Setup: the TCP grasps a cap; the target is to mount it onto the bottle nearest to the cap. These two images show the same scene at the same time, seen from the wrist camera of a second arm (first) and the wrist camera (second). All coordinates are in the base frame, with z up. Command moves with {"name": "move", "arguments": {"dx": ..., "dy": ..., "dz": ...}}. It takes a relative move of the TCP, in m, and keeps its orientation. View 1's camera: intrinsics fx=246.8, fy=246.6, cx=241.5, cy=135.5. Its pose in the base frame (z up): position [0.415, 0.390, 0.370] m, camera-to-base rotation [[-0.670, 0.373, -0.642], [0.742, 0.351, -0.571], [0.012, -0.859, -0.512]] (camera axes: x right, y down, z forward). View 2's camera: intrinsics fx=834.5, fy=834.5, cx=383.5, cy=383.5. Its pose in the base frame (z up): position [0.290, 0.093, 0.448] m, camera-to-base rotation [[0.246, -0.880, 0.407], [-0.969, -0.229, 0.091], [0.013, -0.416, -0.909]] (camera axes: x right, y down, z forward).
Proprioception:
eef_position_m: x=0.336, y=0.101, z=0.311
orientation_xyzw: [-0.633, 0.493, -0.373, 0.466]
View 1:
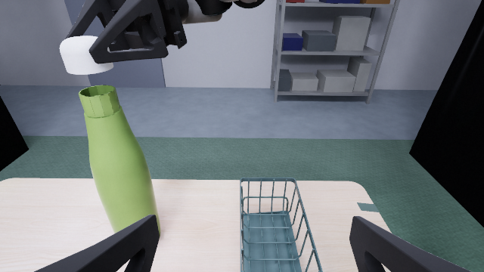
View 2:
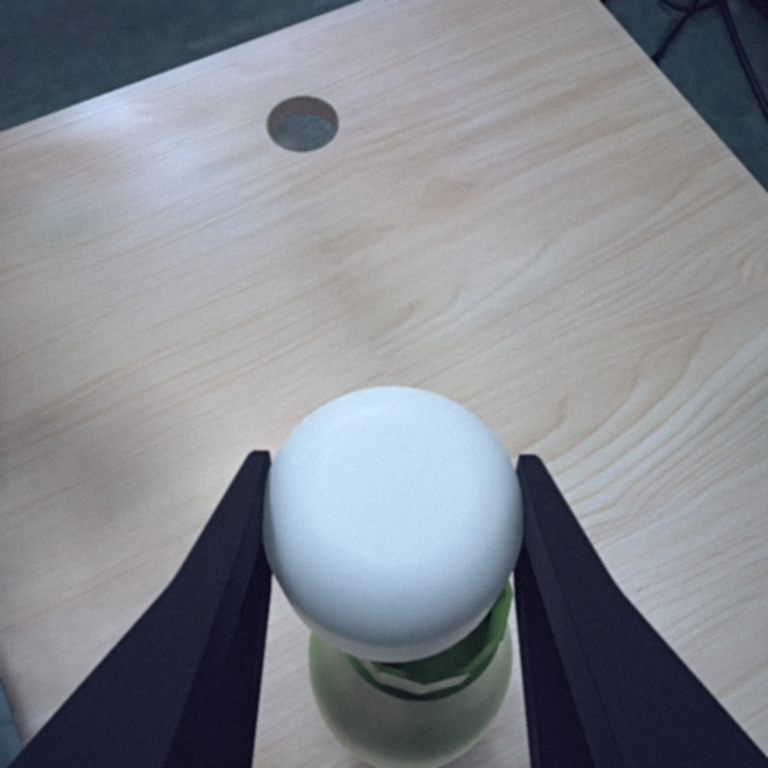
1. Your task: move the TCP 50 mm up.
{"name": "move", "arguments": {"dx": 0.000, "dy": 0.000, "dz": 0.050}}
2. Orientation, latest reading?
[-0.633, 0.493, -0.373, 0.466]
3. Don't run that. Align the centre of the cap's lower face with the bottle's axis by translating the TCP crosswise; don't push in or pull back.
{"name": "move", "arguments": {"dx": -0.002, "dy": -0.009, "dz": 0.000}}
